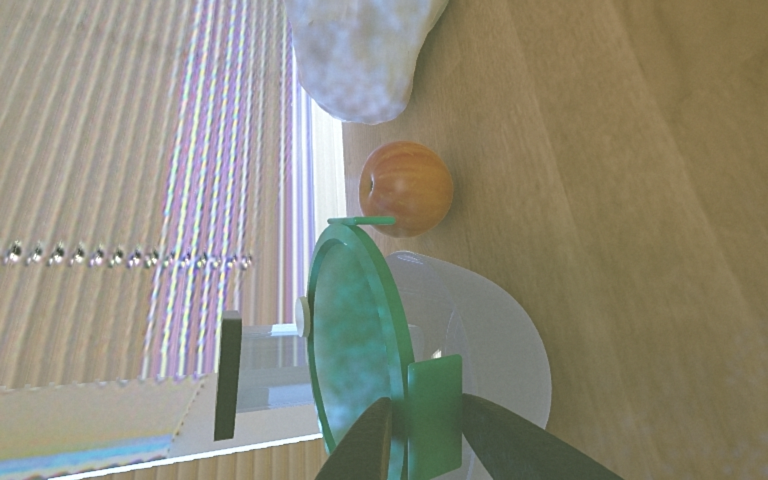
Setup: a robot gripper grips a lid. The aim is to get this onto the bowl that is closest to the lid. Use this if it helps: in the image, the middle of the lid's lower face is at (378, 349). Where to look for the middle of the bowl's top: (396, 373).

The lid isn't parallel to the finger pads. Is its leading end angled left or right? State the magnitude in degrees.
66° right
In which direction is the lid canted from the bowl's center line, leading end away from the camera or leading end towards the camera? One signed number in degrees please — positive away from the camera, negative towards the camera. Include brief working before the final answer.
If it were straight, the lid would be seen about 66° from end-on
It's seen about 66° from end-on
Its back end leans 66 - 66 = 0°
Answer: 0
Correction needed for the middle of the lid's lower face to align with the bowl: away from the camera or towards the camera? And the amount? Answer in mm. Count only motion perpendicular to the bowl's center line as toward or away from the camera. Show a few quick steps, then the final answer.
Leading end at (378, 349), bowl at (396, 373)
Gap along the axis ≈ 9.2 mm
Pushed straight on, it lands at (393, 348)
Its miss has a component of 0.5 px away from the camera
Scale that way ≈ 0.77 px/mm
Offset = 0.5 / 0.77 = 0.6 mm
Answer: 0.6 mm towards
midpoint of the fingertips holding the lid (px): (424, 410)
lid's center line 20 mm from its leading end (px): (345, 355)
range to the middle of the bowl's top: 21.1 cm
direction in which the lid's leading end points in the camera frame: [0.90, -0.03, 0.44]
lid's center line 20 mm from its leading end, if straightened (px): (345, 351)
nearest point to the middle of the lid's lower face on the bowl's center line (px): (381, 375)
